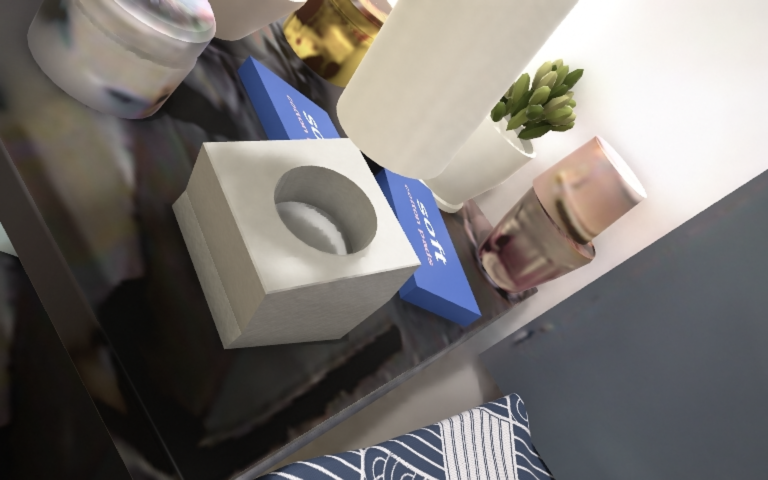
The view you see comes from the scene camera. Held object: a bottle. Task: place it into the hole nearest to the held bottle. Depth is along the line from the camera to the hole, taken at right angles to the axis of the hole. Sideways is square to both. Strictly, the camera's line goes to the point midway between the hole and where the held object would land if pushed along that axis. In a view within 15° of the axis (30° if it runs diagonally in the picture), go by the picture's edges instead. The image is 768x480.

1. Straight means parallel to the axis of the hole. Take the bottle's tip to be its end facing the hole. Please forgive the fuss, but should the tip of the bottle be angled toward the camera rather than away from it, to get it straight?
No

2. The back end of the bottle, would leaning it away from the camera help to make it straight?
No

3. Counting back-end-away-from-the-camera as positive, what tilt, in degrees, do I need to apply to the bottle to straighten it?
-6 degrees

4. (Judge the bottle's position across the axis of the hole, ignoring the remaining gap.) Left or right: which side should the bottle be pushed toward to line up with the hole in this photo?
left

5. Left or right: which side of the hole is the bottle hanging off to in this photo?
right

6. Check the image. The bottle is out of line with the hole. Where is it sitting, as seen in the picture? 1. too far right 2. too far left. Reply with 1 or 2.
1

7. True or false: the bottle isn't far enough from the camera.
True
